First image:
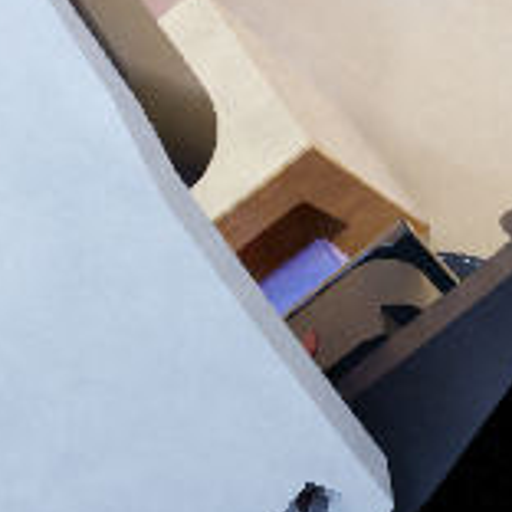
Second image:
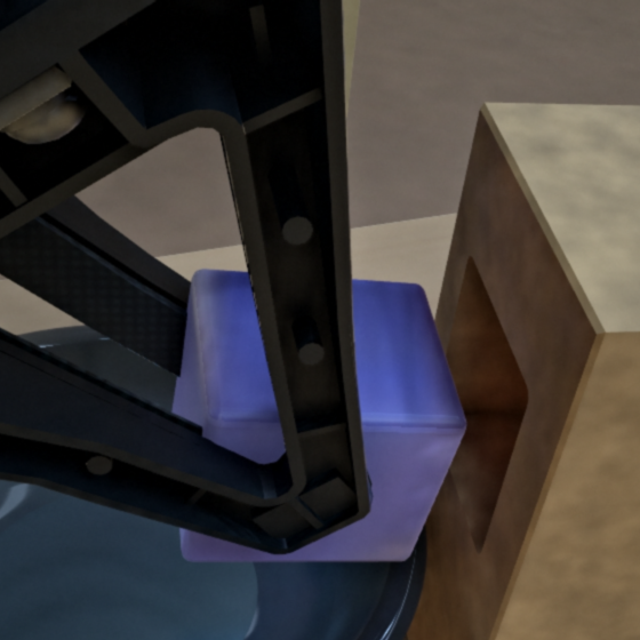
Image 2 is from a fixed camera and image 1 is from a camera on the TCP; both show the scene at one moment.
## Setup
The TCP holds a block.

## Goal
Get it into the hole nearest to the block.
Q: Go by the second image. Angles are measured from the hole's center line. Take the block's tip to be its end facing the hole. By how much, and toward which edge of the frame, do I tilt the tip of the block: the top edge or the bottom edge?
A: 3.8° toward the top edge

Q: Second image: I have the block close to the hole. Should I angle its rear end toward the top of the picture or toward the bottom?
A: Bottom

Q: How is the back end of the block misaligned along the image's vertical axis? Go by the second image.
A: Tilted up

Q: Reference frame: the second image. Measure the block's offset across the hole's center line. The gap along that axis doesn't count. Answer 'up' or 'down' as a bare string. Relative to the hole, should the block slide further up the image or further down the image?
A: up

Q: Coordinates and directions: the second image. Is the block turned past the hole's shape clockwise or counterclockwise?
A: clockwise

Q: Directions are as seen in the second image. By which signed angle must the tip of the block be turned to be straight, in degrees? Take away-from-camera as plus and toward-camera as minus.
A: -4.3°

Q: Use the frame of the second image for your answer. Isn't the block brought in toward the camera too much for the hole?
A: No

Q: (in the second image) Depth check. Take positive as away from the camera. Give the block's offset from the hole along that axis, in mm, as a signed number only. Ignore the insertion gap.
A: +5
